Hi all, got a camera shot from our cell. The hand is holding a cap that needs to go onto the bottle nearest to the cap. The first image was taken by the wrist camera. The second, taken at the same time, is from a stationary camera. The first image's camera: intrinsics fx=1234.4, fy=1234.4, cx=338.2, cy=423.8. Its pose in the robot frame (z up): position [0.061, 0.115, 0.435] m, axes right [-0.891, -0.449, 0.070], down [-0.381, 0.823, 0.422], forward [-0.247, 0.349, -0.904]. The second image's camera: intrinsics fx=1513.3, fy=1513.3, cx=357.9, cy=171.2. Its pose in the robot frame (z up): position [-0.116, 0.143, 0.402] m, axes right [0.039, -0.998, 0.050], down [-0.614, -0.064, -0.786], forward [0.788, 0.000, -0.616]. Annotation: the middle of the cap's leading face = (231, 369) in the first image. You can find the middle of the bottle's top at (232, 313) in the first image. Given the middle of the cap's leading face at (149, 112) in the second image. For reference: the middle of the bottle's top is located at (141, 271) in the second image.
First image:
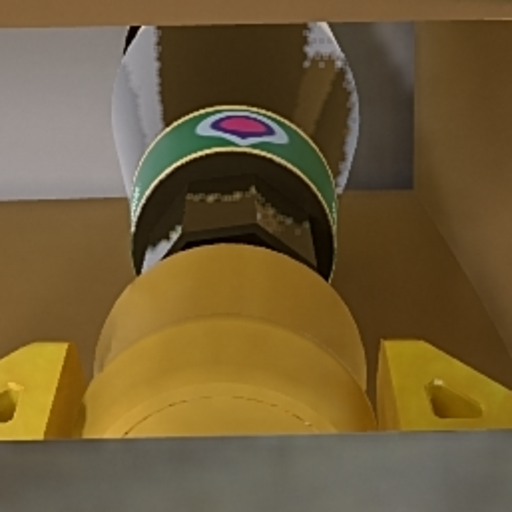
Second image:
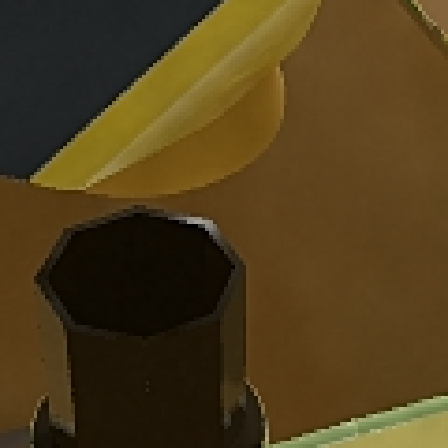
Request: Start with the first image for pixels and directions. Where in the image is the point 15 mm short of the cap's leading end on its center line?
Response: (228, 424)

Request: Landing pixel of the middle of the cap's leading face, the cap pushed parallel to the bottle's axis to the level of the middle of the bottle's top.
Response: (233, 300)

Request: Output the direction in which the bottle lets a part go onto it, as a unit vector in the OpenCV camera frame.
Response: [-0.07, -0.42, 0.90]

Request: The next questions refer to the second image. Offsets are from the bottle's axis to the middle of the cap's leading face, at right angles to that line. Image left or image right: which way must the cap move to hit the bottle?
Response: Image left

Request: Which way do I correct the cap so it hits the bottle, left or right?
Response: left

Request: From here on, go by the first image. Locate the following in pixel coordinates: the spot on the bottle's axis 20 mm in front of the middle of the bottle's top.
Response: (231, 365)

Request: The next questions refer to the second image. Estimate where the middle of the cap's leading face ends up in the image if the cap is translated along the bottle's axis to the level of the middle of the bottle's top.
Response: (156, 268)

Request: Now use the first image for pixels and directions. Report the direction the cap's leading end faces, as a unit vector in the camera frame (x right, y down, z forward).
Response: [-0.05, -0.47, 0.88]

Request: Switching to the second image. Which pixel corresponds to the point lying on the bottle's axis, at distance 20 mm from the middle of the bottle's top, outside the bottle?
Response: (135, 154)

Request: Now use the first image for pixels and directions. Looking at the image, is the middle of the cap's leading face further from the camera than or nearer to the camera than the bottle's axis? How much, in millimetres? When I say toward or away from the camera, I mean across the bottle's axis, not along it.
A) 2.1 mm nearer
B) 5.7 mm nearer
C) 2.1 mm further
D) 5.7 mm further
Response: A

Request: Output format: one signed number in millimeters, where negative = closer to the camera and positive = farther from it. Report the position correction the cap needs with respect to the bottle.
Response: 2.1
